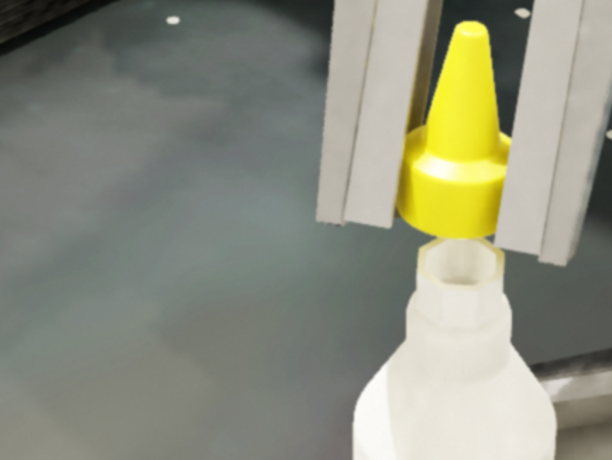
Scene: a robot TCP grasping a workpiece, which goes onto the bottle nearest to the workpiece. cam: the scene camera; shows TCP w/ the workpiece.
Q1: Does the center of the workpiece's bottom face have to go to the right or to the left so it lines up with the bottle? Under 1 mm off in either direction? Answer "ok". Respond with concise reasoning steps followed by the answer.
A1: Leading end at (455, 208), bottle at (461, 261)
Gap along the axis ≈ 9.2 mm
Pushed straight on, it lands at (453, 251)
Its miss has a component of 7.6 px to the left
Scale that way ≈ 5.96 px/mm
Offset = 7.6 / 5.96 = 1.3 mm
=> right

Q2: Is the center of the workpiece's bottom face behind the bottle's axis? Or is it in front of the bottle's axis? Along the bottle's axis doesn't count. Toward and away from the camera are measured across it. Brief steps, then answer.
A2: Leading end at (455, 208), bottle at (461, 261)
Gap along the axis ≈ 9.2 mm
Pushed straight on, it lands at (453, 251)
Its miss has a component of 10.6 px away from the viewer
Scale that way ≈ 3.82 px/mm
Offset = 10.6 / 3.82 = 2.8 mm
=> behind

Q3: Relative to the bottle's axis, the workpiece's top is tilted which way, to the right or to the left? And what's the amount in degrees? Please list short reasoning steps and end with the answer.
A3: Leading end at (455, 208)
30 mm back along its center line: (469, 49)
If it were straight, that would be at (460, 60)
The difference has a component of 9.0 px to the right
At about 6.31 px/mm, that's 9.0 / 6.31 = 1.4 mm
Its top leans asin(1.4 / 30) = 3° that way, so its leading end points to the left
=> right, 3 degrees

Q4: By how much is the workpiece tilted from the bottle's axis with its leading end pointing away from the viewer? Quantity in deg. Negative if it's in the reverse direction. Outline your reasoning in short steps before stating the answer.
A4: Leading end at (455, 208)
30 mm back along its center line: (469, 49)
If it were straight, that would be at (460, 60)
The difference has a component of 12.6 px away from the viewer
At about 3.65 px/mm, that's 12.6 / 3.65 = 3.5 mm
Its top leans asin(3.5 / 30) = 7° that way, so its leading end points toward the viewer
=> -7
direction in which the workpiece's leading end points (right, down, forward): [-0.09, 0.83, 0.55]
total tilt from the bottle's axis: 7 degrees
